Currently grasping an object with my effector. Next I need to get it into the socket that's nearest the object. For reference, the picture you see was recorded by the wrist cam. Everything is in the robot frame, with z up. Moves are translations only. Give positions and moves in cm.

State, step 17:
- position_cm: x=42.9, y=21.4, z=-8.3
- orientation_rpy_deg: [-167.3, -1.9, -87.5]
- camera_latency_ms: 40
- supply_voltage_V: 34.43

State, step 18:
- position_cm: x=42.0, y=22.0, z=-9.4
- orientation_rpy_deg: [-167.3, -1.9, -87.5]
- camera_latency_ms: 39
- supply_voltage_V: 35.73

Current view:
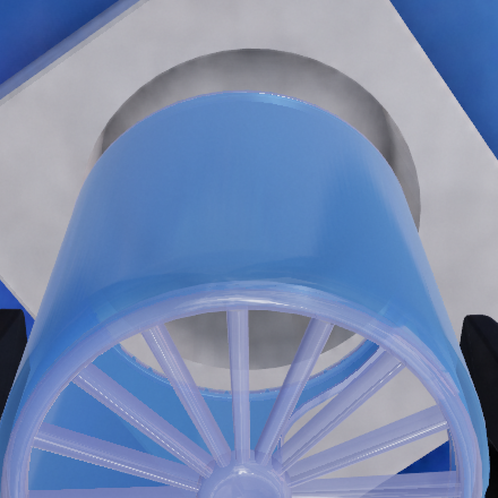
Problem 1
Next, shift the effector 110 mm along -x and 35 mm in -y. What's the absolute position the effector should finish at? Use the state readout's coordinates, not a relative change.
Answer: x=31.0, y=18.5, z=-9.4

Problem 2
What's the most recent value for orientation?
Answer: [-167.3, -1.9, -87.5]
